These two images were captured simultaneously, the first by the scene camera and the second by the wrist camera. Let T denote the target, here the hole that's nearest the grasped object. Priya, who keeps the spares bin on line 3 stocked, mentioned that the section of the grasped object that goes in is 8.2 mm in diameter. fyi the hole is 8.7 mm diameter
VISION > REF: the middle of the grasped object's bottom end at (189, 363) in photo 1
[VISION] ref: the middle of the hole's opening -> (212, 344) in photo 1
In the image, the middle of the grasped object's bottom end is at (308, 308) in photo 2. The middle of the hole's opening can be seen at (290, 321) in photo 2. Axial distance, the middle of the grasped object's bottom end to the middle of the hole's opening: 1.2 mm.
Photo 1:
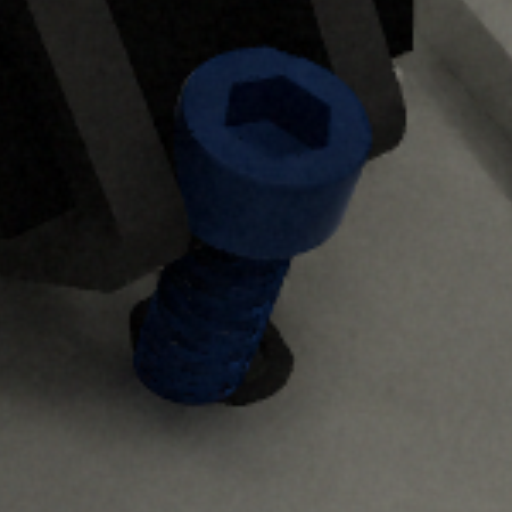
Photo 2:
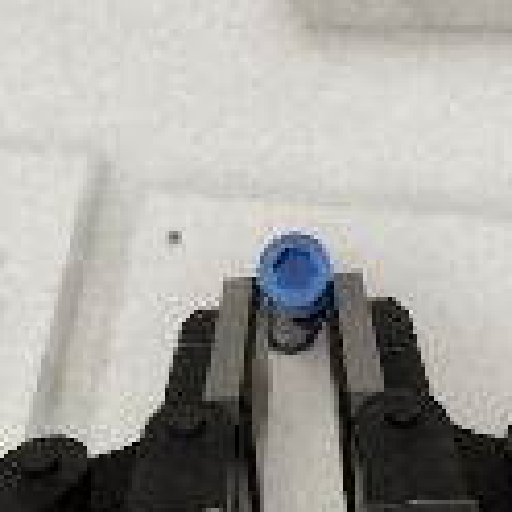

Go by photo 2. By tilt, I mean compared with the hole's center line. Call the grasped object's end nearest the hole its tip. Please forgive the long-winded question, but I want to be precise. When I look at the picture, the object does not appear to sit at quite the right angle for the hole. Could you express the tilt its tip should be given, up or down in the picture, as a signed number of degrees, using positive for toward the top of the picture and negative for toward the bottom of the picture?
+9°
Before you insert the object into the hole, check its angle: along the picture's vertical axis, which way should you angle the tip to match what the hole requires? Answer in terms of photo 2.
Up
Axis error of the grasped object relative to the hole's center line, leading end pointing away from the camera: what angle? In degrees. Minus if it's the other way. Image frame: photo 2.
8
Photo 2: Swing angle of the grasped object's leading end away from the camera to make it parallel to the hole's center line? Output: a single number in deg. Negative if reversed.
-8
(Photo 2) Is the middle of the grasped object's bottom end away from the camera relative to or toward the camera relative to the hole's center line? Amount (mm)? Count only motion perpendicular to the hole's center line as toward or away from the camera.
2.9 mm toward
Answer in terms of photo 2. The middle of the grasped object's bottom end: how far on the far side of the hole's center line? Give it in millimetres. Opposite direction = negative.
-2.9
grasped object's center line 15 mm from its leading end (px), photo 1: (236, 239)
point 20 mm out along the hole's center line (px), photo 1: (304, 151)
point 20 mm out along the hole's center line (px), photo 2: (255, 305)
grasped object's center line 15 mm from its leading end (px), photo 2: (300, 288)
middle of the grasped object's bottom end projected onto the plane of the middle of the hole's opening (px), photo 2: (310, 309)
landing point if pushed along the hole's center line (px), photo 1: (184, 374)
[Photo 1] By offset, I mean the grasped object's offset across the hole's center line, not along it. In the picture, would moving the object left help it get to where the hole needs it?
No
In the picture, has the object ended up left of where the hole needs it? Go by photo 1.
Yes
